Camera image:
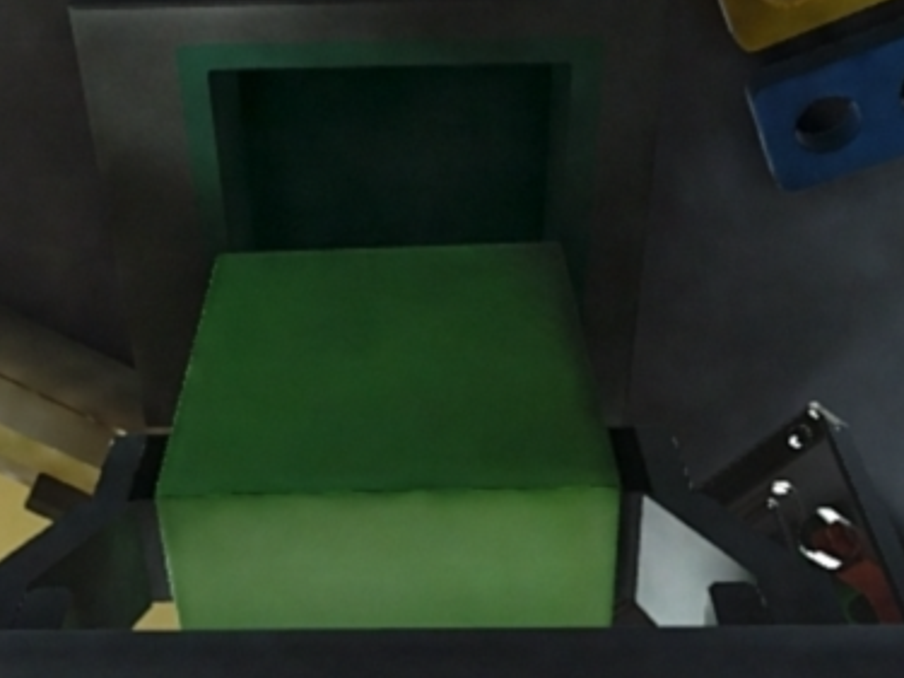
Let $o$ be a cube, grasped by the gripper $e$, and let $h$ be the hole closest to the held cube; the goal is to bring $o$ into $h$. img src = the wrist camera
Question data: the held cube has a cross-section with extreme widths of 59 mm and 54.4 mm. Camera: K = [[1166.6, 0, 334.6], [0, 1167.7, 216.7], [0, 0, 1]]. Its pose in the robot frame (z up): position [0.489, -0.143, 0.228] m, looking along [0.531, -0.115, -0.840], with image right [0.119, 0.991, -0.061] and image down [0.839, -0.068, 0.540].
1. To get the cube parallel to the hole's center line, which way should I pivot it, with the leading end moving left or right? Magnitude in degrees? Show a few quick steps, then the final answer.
Leading end at x=393, y=374
50 mm back along its center line: x=393, y=581
If it were straight, that would be at x=387, y=598
The difference has a component of 5.4 px right
At about 6.88 px/mm, that's 5.4 / 6.88 = 0.8 mm
Its rear end leans asin(0.8 / 50) = 1° that way, so its leading end points left
Answer: Right, 1°
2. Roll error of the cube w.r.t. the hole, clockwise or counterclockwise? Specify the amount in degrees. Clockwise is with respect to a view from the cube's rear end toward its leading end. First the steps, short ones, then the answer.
Across its leading end, its midline runs from x=233, y=379 to x=557, y=370
Matched to the hole, that would run from x=233, y=376 to x=557, y=372
So it's rolled about 1° counterclockwise
Answer: Counterclockwise, 1°
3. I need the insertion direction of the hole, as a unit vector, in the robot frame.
[0.00, 0.00, -1.00]
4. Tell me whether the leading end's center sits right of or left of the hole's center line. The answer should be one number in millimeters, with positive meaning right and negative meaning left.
1.3
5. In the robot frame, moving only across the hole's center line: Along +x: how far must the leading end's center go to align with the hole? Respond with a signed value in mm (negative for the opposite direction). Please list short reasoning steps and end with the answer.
Move right ≈ -1.3 mm, along [0.12, 0.99, 0.00]
Move farther from the camera ≈ -29.1 mm, along [0.99, -0.12, 0.00]
x: -1.3 × 0.12 + -29.1 × 0.99 = -29.0 mm
Answer: -29.0
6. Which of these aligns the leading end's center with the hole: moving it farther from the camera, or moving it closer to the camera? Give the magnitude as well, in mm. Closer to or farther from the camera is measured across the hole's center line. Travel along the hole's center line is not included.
Closer, 29.1 mm
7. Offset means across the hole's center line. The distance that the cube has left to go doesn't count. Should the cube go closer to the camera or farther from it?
Closer
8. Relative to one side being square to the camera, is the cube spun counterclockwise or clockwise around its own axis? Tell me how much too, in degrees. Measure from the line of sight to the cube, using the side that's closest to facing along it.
Counterclockwise, 2°
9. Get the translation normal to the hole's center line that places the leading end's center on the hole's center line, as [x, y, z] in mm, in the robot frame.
[-29.0, 2.1, 0.0]
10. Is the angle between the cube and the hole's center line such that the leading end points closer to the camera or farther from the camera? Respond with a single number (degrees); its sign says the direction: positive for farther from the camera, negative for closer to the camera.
4
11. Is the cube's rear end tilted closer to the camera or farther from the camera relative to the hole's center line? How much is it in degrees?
Closer, 4°
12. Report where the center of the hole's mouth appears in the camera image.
x=391, y=208
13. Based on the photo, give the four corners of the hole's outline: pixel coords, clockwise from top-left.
x=206, y=69, x=572, y=61, x=555, y=332, x=238, y=333
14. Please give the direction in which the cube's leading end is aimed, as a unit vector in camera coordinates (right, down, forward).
[0.04, -0.48, 0.88]
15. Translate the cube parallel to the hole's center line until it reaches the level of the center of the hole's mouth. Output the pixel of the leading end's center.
x=394, y=338
